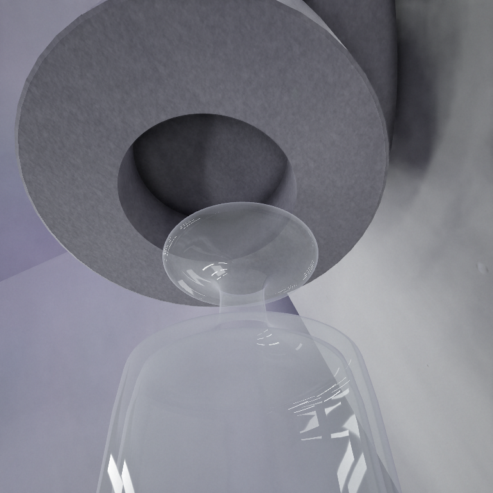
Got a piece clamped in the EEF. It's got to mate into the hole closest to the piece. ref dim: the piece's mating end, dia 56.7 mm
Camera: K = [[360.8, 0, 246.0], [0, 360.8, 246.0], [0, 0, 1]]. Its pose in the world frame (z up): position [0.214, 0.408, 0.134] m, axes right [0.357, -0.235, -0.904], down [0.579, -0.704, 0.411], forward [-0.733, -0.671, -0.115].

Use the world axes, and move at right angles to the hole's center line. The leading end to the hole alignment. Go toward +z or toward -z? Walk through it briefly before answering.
Move to the right ≈ -11.8 mm, along [0.32, -0.28, -0.90]
Move further from the camera ≈ -20.4 mm, along [-0.09, -0.96, 0.27]
z: -11.8 × -0.9 + -20.4 × 0.27 = 5.1 mm
So: +z
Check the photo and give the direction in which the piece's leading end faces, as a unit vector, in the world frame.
[-0.93, 0.09, -0.35]
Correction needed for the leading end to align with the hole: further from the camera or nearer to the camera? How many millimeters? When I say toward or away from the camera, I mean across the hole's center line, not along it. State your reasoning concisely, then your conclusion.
Leading end at [240, 256], hole at [208, 199]
Gap along the axis ≈ 7.2 mm
Pushed straight in, it lands at [240, 243]
Its miss has a component of 43.1 px further from the camera
Scale that way ≈ 2.11 px/mm
Offset = 43.1 / 2.11 = 20.4 mm
So: nearer, 20.4 mm
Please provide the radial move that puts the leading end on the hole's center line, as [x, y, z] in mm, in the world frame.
[-1.8, 22.9, 5.2]
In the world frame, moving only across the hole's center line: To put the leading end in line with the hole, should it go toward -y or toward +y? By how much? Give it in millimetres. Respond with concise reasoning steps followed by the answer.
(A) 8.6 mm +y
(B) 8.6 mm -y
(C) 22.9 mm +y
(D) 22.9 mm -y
Move to the right ≈ -11.8 mm, along [0.32, -0.28, -0.90]
Move further from the camera ≈ -20.4 mm, along [-0.09, -0.96, 0.27]
y: -11.8 × -0.28 + -20.4 × -0.96 = 22.9 mm
So: C
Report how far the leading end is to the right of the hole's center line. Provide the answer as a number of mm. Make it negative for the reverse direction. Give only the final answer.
11.8
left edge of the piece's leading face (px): [164, 256]
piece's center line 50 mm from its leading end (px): [245, 392]
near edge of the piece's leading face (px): [244, 199]
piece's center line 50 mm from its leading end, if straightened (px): [245, 385]
